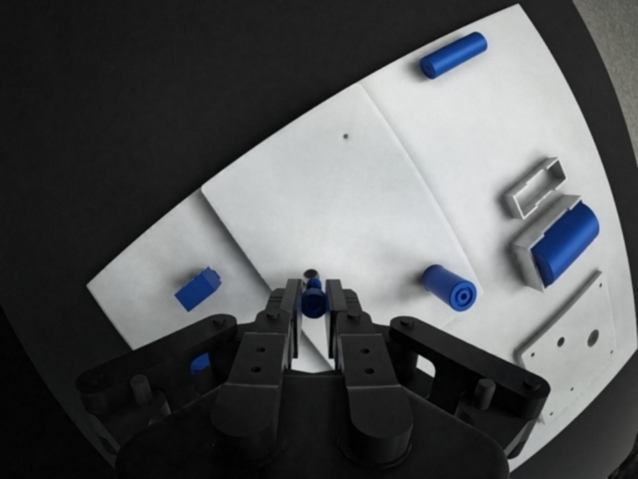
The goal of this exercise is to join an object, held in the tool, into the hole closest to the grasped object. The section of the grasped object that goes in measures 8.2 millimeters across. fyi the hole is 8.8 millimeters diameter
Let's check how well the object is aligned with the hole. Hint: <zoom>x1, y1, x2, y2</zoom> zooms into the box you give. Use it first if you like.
<zoom>250, 230, 350, 330</zoom>
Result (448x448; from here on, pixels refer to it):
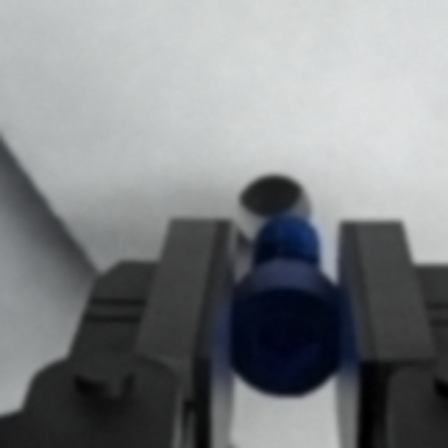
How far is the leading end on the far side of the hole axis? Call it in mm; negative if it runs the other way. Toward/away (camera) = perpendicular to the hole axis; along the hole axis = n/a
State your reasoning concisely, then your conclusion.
Leading end at (287, 246), hole at (273, 211)
Gap along the axis ≈ 3.2 mm
Pushed straight in, it lands at (285, 239)
Its miss has a component of 29.8 px away from the camera
Scale that way ≈ 7.86 px/mm
Offset = 29.8 / 7.86 = 3.8 mm
Answer: 3.8
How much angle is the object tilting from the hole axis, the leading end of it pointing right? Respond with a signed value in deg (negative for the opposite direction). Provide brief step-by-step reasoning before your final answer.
Leading end at (287, 246)
20 mm back along its center line: (285, 311)
If it were straight, that would be at (297, 297)
The difference has a component of 14.0 px left
At about 9.26 px/mm, that's 14.0 / 9.26 = 1.5 mm
Its back end leans asin(1.5 / 20) = 4° that way, so its leading end points right
Answer: 4
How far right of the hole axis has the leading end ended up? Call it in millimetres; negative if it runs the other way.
0.8
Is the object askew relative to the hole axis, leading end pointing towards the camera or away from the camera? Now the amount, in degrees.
towards, 4 deg
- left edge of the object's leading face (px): (253, 252)
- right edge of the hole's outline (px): (309, 204)
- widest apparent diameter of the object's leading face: 68 px
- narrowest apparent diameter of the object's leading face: 63 px
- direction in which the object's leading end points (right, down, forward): [-0.01, -0.22, 0.98]
